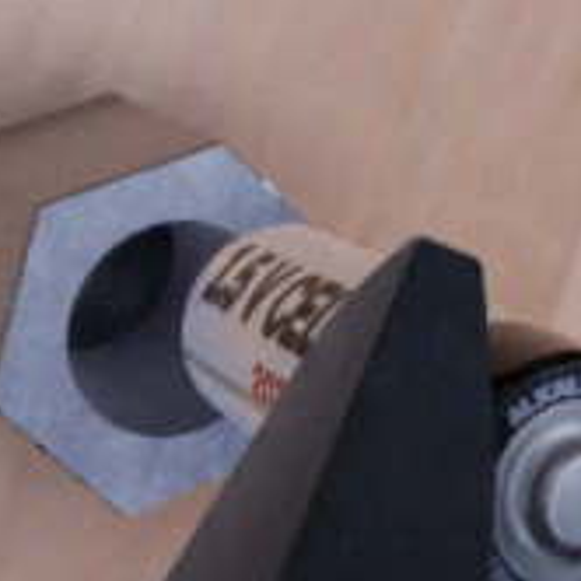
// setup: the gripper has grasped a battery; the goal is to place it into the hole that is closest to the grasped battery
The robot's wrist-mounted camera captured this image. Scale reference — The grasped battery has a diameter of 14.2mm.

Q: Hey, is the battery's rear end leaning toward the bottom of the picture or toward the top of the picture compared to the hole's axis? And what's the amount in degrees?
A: 2° up

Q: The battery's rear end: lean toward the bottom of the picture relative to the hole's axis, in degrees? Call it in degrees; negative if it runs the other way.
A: -2

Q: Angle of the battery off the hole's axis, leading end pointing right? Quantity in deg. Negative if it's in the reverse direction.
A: 1

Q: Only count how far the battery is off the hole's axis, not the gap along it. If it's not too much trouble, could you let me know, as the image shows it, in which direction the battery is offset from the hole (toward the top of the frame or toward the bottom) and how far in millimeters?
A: Toward the top of the frame, 4 mm

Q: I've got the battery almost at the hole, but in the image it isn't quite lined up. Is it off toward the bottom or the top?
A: top

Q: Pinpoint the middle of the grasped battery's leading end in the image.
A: (276, 322)

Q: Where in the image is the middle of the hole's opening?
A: (175, 328)

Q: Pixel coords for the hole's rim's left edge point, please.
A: (66, 341)

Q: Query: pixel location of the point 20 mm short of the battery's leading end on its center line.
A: (374, 378)

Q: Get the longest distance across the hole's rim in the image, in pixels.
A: 228

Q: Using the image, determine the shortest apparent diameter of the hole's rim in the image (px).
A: 201

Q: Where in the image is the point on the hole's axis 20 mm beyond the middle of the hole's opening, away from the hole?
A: (255, 389)

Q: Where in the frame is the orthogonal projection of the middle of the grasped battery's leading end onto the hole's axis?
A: (239, 376)

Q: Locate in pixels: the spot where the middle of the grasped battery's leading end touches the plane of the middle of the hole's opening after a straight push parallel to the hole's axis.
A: (209, 279)

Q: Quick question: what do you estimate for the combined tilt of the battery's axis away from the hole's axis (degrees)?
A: 2
